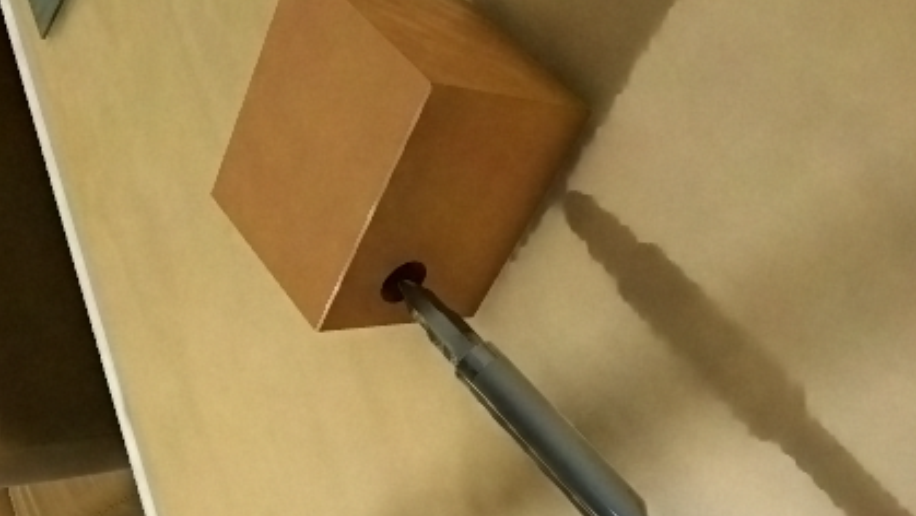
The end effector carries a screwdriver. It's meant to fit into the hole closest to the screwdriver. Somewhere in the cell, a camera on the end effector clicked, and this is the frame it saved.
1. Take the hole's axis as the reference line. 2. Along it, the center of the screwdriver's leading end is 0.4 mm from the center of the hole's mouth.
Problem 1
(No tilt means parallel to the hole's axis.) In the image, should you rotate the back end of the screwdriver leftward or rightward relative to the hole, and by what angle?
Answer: Leftward, 2°

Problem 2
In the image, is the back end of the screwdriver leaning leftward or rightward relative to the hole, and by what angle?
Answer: Rightward, 2°

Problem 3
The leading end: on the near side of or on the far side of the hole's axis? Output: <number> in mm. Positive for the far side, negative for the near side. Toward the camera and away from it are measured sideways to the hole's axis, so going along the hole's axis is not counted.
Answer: -1.7

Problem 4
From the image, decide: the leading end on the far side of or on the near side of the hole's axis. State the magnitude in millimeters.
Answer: near side, 1.7 mm
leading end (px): (400, 280)
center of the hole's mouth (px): (403, 282)
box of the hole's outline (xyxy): [380, 261, 426, 303]
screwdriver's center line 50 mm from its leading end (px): (582, 475)
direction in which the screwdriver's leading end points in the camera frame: [-0.63, -0.66, 0.40]
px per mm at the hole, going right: 5.5
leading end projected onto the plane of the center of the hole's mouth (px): (399, 279)
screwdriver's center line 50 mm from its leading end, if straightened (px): (572, 482)
